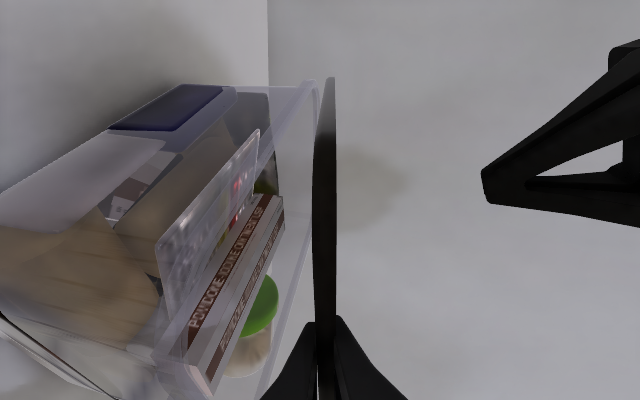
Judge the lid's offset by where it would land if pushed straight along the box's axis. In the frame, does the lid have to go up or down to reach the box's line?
It has to go down in the frame.
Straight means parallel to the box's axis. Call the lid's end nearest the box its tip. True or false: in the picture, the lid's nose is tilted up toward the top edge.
False
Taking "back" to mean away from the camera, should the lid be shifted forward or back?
forward
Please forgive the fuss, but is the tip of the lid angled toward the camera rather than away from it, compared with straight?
Yes
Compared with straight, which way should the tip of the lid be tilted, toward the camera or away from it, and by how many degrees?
Away from the camera, 5°
